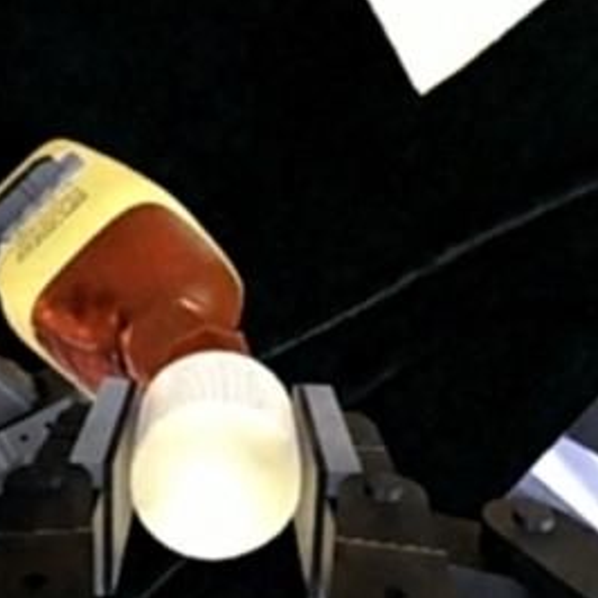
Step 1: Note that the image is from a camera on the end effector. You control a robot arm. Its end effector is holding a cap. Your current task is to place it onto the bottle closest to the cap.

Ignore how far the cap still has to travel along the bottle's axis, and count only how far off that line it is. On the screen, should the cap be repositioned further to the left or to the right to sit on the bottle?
It should be repositioned further to the right.
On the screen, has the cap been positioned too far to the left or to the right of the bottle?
It has been positioned too far to the left.
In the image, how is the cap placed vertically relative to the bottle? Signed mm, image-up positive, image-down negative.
-2.2 mm
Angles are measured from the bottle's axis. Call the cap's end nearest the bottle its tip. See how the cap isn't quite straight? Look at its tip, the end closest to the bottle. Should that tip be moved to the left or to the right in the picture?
Left
